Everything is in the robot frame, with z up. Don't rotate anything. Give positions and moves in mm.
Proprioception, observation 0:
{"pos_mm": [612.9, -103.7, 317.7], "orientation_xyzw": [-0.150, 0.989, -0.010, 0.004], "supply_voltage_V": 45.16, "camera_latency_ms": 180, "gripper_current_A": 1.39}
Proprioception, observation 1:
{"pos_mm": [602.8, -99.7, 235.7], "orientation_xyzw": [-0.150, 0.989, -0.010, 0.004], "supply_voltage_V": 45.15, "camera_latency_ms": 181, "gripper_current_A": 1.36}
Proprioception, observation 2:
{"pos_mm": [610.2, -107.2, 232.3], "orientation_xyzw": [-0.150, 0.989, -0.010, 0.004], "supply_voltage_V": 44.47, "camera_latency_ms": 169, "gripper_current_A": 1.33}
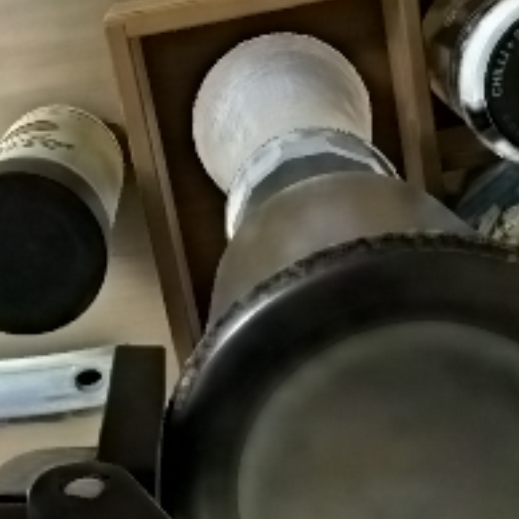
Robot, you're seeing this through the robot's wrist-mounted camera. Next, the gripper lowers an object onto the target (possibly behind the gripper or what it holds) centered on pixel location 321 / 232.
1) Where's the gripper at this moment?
[610.2, -107.2, 232.3]

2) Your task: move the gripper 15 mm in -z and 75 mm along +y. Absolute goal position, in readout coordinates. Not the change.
[610.2, -32.2, 217.3]
